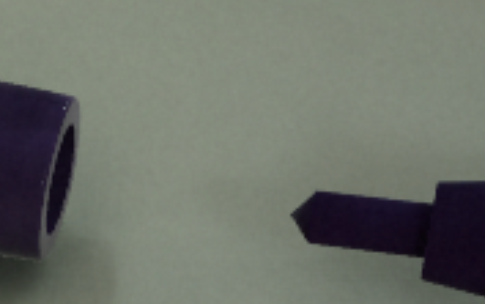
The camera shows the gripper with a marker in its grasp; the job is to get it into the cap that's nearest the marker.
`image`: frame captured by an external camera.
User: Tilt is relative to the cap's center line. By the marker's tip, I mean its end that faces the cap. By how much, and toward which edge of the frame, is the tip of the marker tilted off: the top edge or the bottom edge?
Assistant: 3° toward the bottom edge
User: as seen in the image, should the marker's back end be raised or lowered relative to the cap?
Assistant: it should be lowered.
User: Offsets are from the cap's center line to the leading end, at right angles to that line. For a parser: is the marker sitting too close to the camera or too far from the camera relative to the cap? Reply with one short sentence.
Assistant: It is too close to the camera.
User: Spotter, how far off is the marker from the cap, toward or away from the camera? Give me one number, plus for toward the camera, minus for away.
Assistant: +3 mm
